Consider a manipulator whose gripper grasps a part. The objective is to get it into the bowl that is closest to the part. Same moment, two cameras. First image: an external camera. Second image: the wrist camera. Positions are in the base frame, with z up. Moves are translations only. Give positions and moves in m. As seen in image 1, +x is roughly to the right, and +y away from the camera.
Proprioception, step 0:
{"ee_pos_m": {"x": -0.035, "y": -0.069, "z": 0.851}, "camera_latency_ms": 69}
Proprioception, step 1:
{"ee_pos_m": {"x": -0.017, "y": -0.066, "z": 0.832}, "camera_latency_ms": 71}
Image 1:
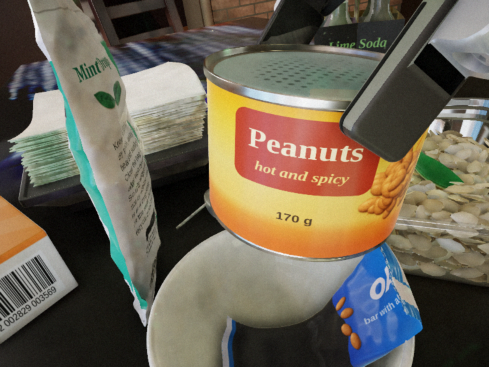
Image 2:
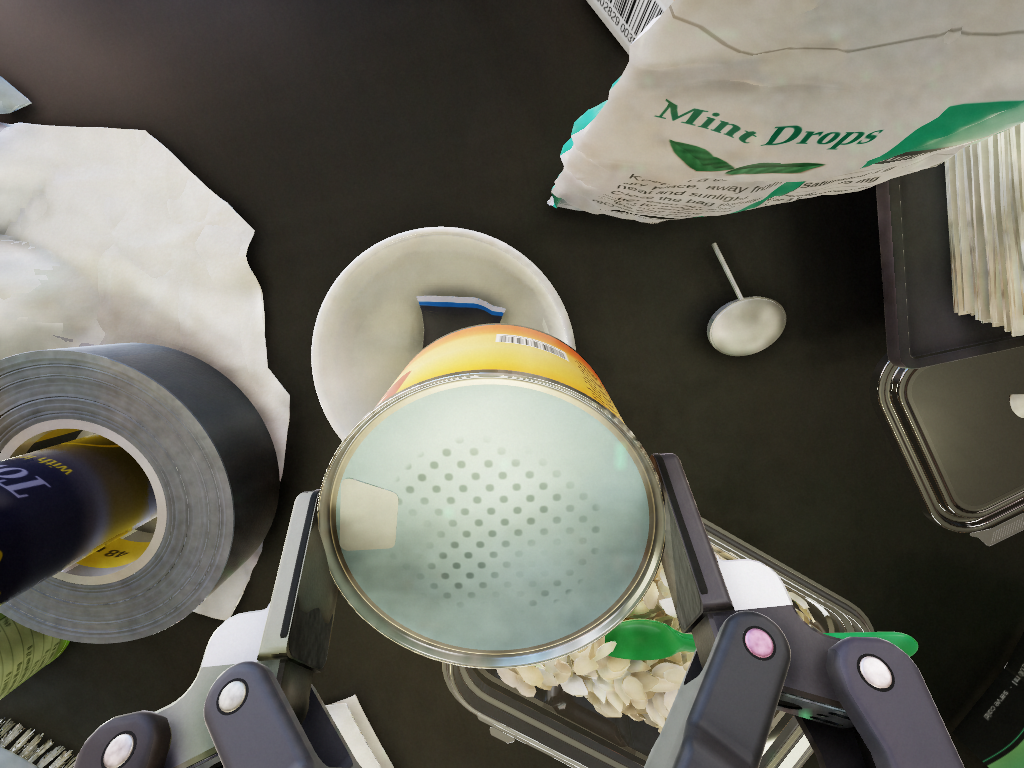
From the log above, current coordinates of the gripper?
{"x": -0.017, "y": -0.066, "z": 0.832}

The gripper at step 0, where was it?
{"x": -0.035, "y": -0.069, "z": 0.851}
